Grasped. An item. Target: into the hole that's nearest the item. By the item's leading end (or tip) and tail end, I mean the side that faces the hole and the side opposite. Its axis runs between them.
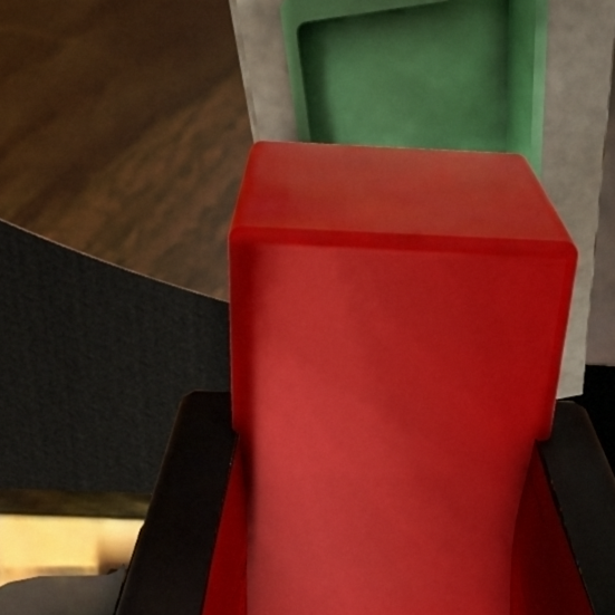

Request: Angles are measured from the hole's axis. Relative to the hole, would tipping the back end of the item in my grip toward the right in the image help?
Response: Yes
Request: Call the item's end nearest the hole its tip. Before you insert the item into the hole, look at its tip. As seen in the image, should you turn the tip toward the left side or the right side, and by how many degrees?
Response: The left side, 5 degrees
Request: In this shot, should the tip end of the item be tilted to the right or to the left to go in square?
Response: It should be tilted to the left.
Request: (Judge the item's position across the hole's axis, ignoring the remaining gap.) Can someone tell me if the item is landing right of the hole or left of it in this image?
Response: It's landing left of it.
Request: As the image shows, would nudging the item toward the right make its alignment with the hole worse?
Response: No
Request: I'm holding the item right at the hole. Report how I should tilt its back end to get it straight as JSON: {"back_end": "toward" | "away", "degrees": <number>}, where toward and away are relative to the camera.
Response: {"back_end": "away", "degrees": 16}
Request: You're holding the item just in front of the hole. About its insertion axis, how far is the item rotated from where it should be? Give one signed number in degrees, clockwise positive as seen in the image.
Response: +9°
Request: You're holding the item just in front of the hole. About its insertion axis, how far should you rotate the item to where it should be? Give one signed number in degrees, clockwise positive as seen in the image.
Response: -9°
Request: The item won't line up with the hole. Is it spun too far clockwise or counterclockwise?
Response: It's spun 9° too far clockwise.
